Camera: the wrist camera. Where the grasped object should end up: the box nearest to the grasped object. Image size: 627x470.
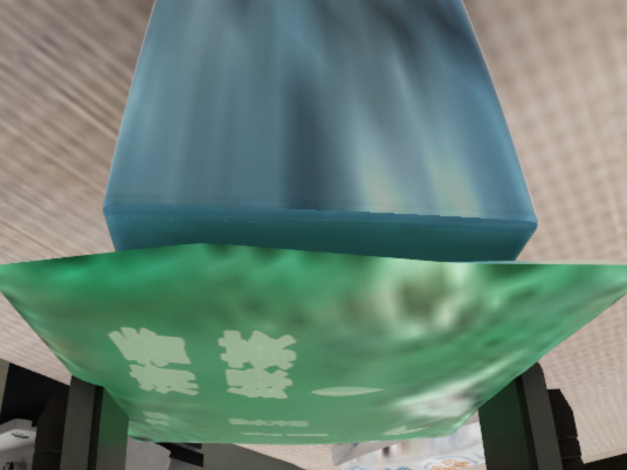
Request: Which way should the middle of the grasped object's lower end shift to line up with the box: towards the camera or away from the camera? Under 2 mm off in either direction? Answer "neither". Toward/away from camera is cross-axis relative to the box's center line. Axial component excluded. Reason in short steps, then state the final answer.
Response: Leading end at (306, 370), box at (305, 333)
Gap along the axis ≈ 10.1 mm
Pushed straight on, it lands at (305, 322)
Its miss has a component of 11.0 px towards the camera
Scale that way ≈ 2.18 px/mm
Offset = 11.0 / 2.18 = 5.0 mm
Answer: Away
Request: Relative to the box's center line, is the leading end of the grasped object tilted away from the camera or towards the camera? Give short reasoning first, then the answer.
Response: If it were straight, the grasped object would be seen about 68° from end-on
It's seen about 71° from end-on
Its back end leans 71 - 68 = 3° away from the camera, so its leading end points towards the camera
Answer: Towards
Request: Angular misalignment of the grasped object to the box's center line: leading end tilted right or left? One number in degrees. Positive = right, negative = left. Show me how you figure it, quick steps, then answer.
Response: Leading end at (306, 370)
10 mm back along its center line: (307, 422)
If it were straight, that would be at (307, 421)
The difference has a component of 0.8 px right
At about 5.51 px/mm, that's 0.8 / 5.51 = 0.1 mm
Its back end leans asin(0.1 / 10) = 1° that way, so its leading end points left
Answer: -1
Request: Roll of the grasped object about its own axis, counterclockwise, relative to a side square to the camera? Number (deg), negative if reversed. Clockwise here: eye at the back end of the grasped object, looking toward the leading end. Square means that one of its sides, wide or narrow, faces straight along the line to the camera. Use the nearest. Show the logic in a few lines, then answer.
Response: Across its leading end, its midline runs from (86, 366) to (511, 366)
Square to the camera, that would run from (92, 373) to (519, 358)
So it's rolled about 6° clockwise
Answer: -6
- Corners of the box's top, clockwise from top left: (97, 208), (543, 225), (417, 398), (162, 394)
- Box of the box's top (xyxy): [97, 208, 543, 398]
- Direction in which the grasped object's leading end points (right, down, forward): [-0.02, -0.87, 0.49]
